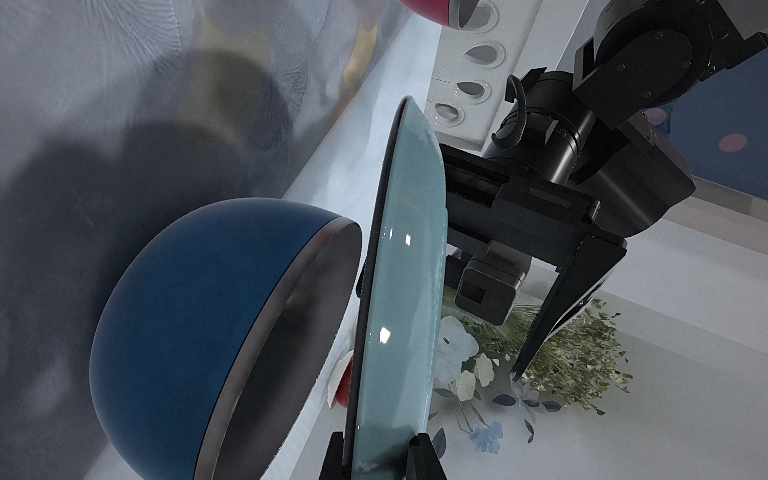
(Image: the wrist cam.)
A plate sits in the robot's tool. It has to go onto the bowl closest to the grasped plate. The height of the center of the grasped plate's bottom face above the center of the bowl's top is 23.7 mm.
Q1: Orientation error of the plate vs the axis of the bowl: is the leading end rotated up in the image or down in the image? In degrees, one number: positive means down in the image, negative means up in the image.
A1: +15
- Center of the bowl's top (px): x=302, y=359
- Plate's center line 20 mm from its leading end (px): x=430, y=320
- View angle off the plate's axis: 86 deg
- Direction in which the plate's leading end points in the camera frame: [-0.99, -0.11, 0.09]
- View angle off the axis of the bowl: 79 deg
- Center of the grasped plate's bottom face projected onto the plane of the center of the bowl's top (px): x=334, y=293
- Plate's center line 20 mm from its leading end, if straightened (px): x=427, y=332
